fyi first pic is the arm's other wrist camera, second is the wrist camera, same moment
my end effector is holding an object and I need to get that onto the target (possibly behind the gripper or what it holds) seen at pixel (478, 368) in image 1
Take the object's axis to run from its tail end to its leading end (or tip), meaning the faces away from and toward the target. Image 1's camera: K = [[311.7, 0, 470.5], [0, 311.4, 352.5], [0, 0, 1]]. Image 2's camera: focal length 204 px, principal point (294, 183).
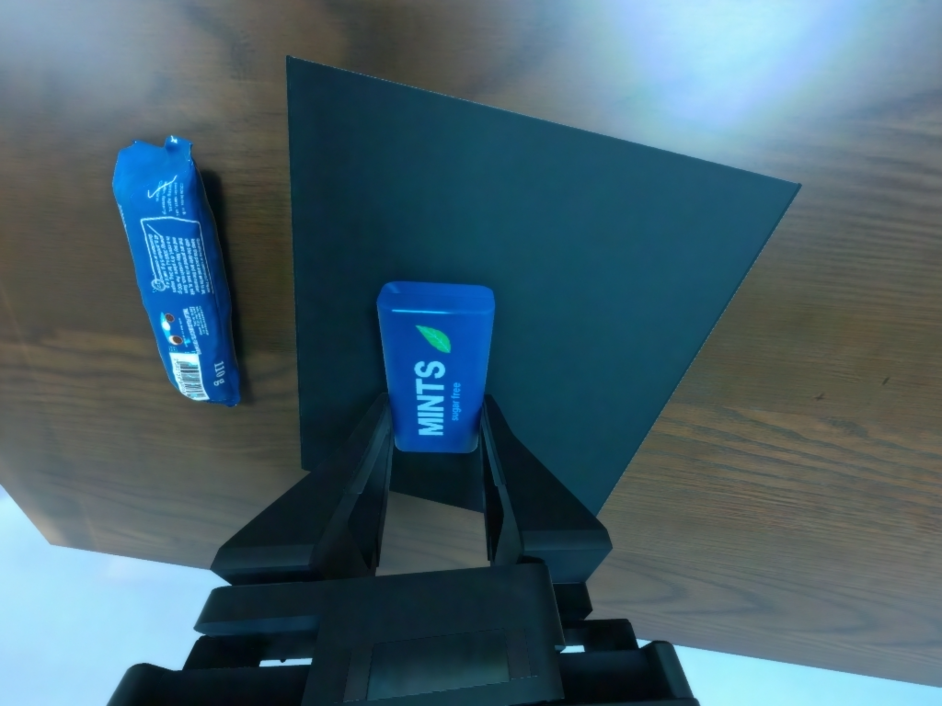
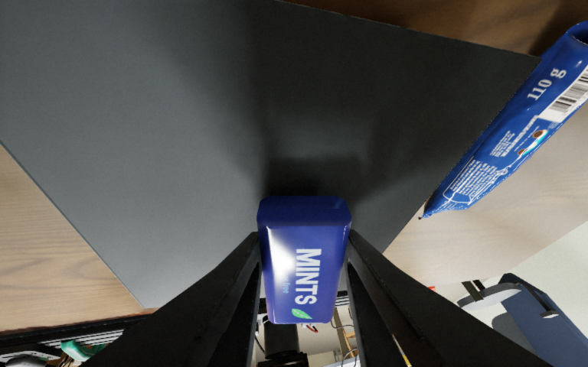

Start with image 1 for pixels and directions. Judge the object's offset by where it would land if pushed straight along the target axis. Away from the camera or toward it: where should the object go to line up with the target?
Away from it
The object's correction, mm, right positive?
18.7 mm
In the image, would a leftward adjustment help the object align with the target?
No
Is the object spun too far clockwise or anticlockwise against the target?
anticlockwise
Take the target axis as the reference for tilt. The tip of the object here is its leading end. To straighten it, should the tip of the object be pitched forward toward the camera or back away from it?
The tip should be pitched back away from the camera.
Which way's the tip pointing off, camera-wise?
Toward the camera.
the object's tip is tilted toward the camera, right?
yes
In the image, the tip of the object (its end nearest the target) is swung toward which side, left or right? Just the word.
left
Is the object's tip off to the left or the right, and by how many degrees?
The left, 9.4°
